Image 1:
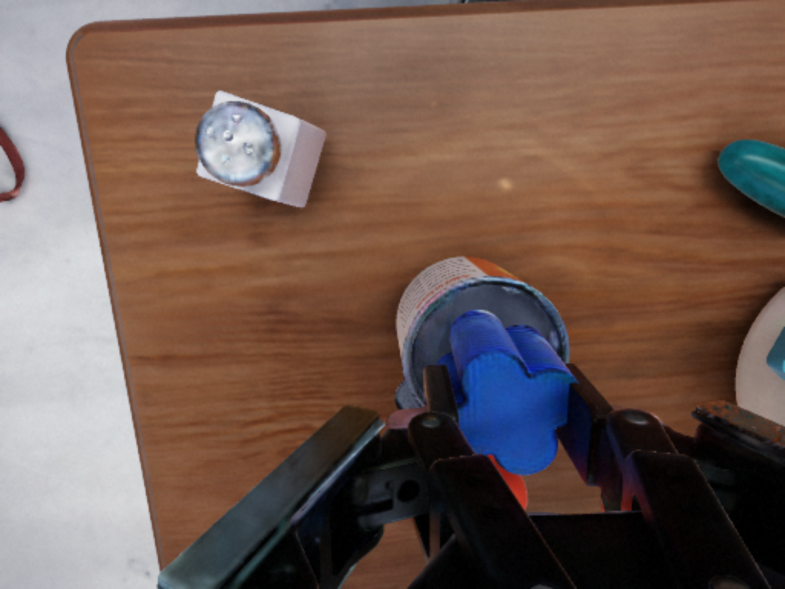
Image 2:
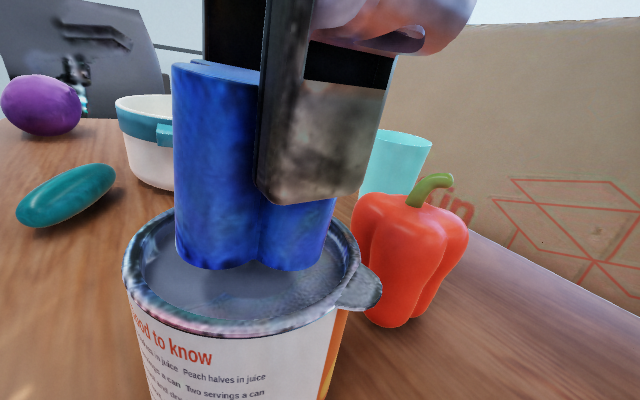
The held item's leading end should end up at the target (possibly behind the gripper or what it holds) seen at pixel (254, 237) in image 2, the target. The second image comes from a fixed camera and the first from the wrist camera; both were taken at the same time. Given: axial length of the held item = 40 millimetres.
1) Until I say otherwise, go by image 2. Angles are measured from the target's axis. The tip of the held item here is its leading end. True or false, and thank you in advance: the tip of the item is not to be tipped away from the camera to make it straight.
True

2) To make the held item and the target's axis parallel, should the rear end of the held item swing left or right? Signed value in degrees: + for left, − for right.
4

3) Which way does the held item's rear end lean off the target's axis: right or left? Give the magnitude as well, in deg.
right, 4°
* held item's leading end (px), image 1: [489, 362]
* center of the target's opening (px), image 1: [486, 359]
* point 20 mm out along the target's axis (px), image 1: [499, 379]
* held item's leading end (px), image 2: [253, 226]
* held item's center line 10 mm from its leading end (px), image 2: [257, 196]
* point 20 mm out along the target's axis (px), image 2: [256, 175]
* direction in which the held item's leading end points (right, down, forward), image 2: [-0.22, 0.87, 0.44]
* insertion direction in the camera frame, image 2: [-0.14, 0.89, 0.43]
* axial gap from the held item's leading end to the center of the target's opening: 4.1 mm
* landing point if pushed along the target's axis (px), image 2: [253, 238]
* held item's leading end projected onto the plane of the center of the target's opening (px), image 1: [486, 358]
